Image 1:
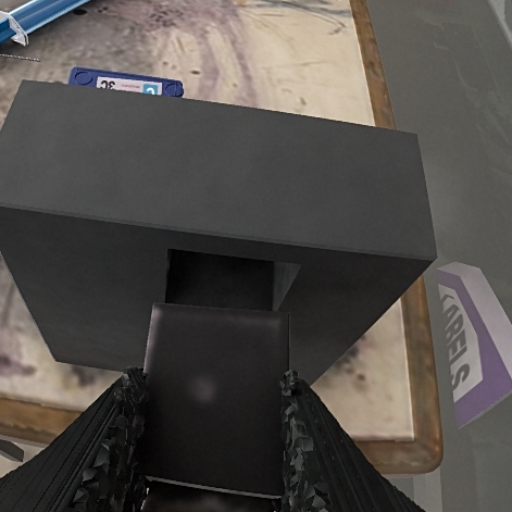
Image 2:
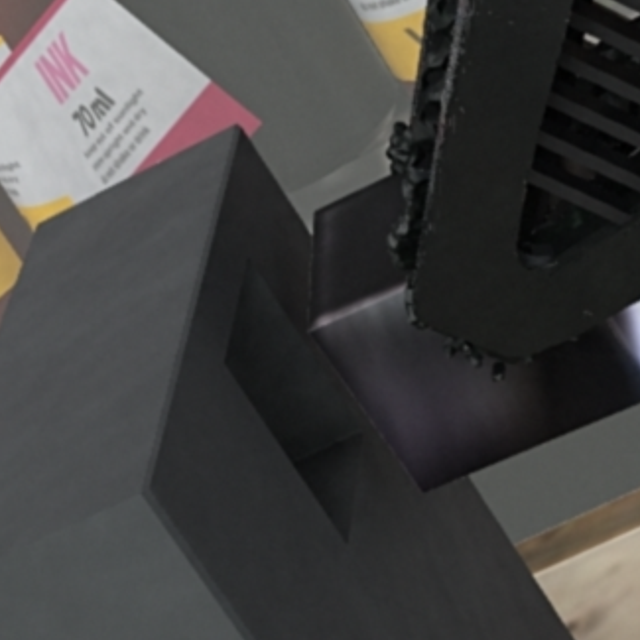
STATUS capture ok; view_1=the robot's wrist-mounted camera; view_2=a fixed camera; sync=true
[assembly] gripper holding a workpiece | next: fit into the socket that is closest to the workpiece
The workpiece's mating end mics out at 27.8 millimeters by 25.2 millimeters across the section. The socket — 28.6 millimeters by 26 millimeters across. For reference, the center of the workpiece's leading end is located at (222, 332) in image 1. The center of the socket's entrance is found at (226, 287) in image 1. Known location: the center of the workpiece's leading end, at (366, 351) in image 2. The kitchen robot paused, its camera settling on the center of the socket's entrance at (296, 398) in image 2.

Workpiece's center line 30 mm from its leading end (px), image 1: (208, 481)
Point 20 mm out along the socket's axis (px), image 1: (219, 377)
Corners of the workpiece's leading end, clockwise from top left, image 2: (311, 210), (421, 369), (422, 495), (305, 331)
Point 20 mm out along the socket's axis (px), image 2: (440, 332)
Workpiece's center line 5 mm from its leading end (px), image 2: (402, 335)
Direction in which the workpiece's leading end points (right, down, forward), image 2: [-0.85, 0.39, 0.34]
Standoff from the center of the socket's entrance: 11 mm
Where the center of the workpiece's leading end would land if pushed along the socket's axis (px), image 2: (288, 387)
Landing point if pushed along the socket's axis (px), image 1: (226, 283)
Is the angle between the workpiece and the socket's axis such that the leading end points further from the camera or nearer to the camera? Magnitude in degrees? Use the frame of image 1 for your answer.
Nearer, 1°
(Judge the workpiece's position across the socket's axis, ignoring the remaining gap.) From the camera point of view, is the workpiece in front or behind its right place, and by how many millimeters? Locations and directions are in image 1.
In front, 2 mm
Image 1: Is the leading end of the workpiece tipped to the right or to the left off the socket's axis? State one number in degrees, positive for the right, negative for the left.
1
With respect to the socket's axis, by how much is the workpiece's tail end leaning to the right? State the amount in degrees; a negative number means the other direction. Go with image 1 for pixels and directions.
-1
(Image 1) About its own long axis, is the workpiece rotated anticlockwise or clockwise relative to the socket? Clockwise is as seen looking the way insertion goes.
Anticlockwise
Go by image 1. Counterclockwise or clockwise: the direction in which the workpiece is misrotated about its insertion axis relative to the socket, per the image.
counterclockwise
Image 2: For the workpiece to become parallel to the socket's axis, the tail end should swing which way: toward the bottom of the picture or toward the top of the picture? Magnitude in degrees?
Up, 1°
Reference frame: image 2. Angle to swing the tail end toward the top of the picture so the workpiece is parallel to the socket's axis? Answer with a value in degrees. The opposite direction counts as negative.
1
